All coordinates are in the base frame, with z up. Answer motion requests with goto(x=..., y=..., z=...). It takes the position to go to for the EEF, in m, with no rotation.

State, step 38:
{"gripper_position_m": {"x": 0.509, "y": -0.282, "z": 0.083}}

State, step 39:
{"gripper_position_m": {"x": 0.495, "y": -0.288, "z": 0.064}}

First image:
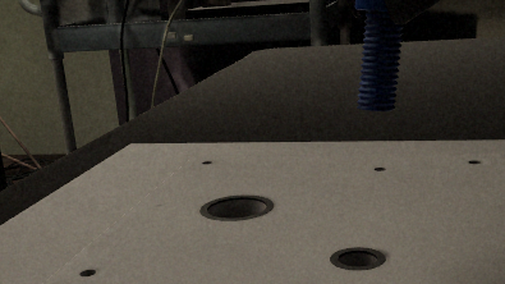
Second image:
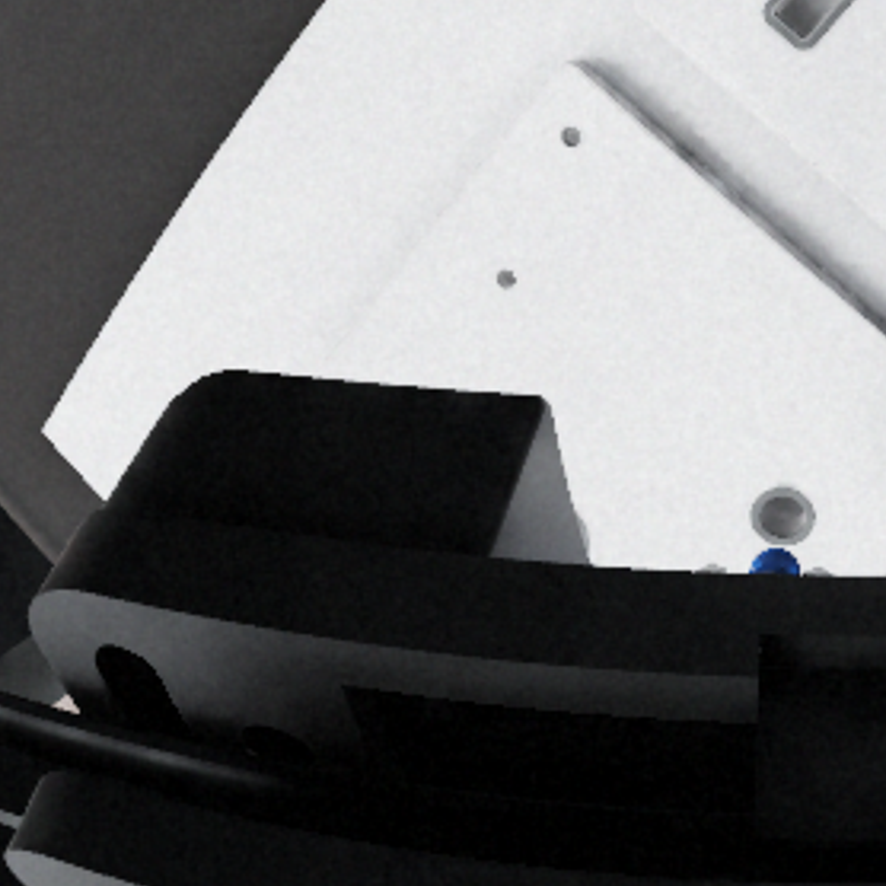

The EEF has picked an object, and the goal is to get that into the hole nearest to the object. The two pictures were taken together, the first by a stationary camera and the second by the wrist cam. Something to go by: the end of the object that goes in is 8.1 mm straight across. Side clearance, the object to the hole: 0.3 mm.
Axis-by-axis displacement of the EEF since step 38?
{"x": -0.014, "y": -0.006, "z": -0.019}
